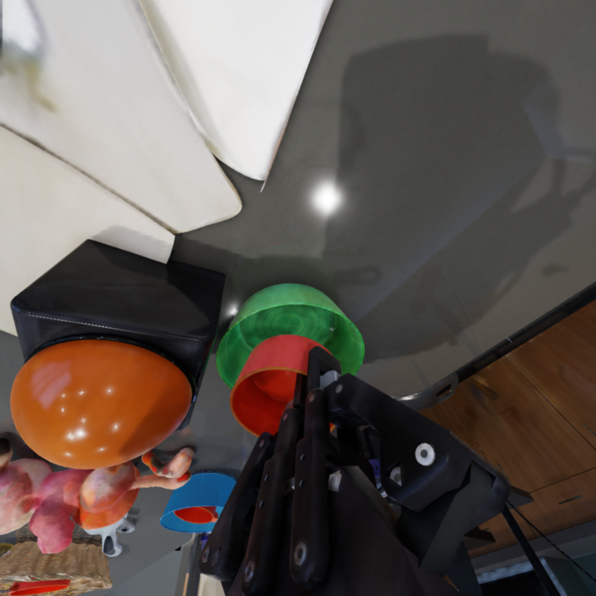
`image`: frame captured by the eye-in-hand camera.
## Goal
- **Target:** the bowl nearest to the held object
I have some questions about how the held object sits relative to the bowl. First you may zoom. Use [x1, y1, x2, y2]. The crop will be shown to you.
[120, 170, 430, 480]
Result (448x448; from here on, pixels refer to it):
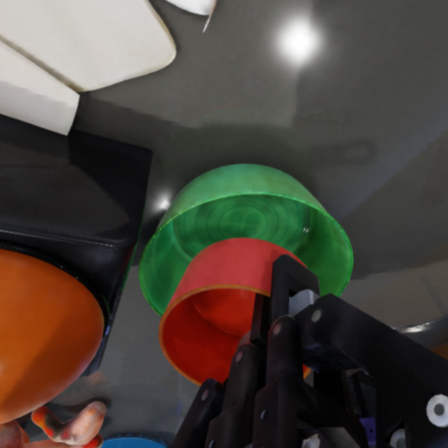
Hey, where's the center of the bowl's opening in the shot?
(249, 277)
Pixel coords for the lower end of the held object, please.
(252, 288)
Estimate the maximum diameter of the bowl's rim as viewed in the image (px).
209
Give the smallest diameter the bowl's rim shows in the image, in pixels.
142
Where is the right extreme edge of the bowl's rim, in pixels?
(351, 264)
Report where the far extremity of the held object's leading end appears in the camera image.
(256, 332)
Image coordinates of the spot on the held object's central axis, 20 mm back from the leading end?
(246, 317)
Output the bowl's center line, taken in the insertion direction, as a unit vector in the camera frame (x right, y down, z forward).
[-0.11, -0.58, 0.81]
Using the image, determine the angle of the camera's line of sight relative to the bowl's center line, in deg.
49
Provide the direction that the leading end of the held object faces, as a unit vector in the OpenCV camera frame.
[0.14, -0.48, 0.86]
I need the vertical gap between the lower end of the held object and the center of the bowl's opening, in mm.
11
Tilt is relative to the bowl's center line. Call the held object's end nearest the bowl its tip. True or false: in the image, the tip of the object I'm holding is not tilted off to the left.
True
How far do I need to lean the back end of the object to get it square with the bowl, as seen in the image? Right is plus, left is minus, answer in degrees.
14°
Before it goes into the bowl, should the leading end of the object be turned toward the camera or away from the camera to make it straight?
toward
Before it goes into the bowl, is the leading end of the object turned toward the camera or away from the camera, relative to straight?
away
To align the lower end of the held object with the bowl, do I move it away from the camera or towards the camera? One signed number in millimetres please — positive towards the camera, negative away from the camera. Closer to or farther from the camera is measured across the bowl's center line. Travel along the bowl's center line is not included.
-5
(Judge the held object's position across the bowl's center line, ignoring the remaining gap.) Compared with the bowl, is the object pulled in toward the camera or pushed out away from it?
Pulled in
